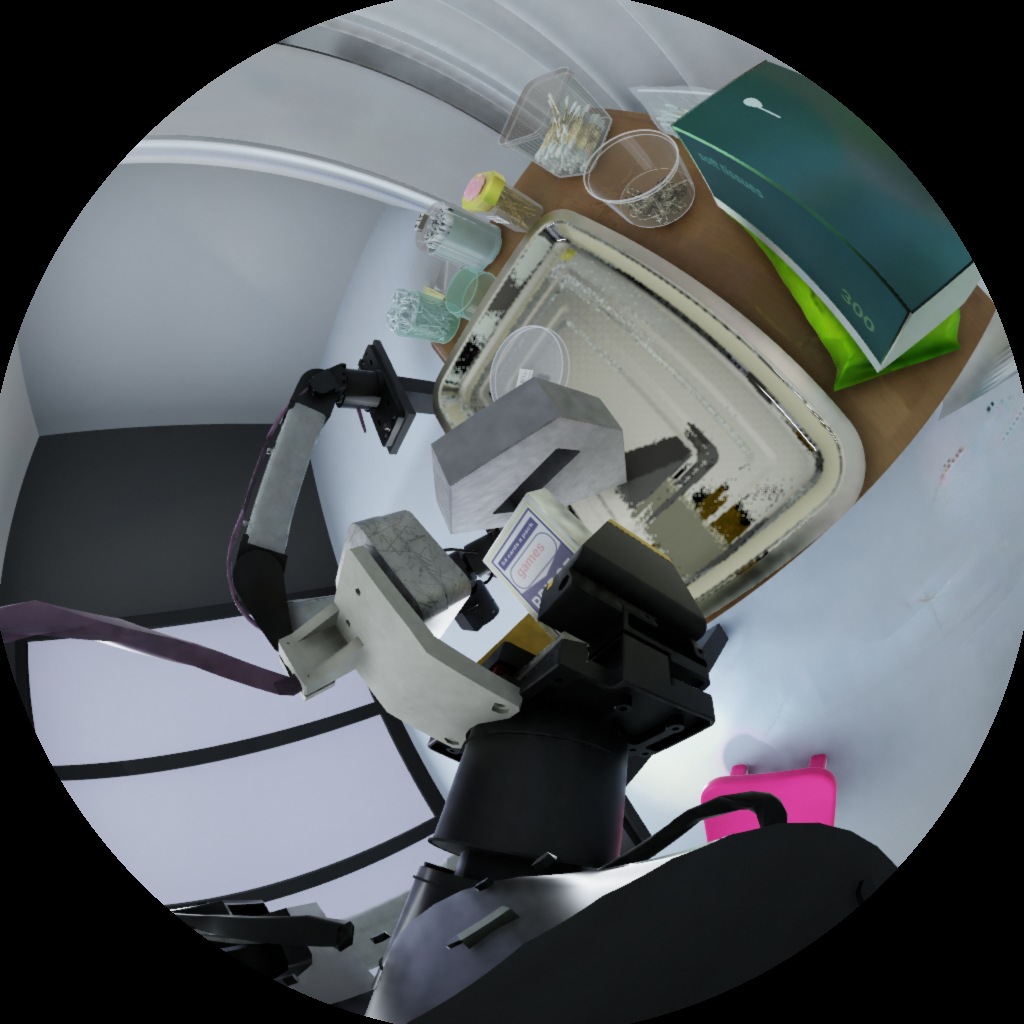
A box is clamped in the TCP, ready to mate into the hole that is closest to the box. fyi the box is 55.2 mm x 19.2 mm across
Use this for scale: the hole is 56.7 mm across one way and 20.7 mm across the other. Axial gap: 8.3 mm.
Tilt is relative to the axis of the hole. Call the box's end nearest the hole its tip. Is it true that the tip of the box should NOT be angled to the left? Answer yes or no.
yes
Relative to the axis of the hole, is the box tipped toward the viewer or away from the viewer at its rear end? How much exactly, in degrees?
0.1° toward
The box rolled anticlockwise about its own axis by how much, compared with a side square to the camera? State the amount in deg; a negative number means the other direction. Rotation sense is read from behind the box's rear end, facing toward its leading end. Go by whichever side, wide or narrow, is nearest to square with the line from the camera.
35.7
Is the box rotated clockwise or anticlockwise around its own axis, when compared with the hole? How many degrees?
1.2° clockwise
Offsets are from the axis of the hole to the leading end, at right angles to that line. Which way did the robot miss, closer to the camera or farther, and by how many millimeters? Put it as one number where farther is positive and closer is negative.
+18.6 mm
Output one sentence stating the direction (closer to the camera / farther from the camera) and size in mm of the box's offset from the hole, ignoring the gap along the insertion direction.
The box is 18.6 mm farther from the camera.
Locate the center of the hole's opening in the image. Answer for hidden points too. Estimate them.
[534, 483]
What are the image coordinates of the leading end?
[512, 525]
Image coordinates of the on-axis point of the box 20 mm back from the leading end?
[535, 550]
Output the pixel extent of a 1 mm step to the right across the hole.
1.9
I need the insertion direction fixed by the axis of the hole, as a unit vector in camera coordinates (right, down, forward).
[-0.43, -0.83, 0.34]
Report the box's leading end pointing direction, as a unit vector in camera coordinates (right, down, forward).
[-0.65, -0.68, 0.34]
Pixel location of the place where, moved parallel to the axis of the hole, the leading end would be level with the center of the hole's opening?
[505, 513]
